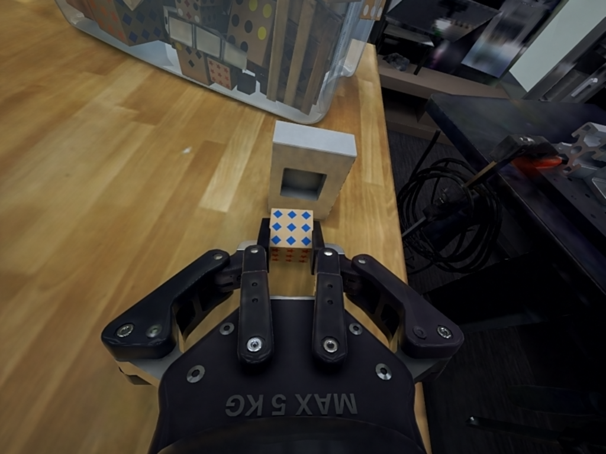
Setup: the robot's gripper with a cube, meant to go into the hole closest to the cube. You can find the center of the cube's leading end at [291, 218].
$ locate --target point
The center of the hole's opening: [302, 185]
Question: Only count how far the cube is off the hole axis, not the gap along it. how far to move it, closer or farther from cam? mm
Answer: closer, 6 mm
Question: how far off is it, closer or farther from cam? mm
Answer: farther, 6 mm
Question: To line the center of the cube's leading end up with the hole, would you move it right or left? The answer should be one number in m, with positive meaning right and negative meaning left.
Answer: 0.007
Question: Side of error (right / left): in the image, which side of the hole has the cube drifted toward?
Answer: Left
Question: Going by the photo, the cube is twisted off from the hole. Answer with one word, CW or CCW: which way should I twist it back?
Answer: CW
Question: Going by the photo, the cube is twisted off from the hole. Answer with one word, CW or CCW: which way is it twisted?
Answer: CCW
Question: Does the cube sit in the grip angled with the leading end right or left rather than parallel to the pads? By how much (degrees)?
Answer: right, 2°
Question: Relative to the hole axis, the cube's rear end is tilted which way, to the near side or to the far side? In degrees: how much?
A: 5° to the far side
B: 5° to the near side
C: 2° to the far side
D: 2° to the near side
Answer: A
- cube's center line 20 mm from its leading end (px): [290, 242]
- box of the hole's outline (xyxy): [279, 167, 327, 201]
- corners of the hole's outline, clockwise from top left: [283, 167], [327, 174], [317, 201], [279, 195]
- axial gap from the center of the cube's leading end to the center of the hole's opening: 0.029 m
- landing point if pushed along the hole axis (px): [293, 190]
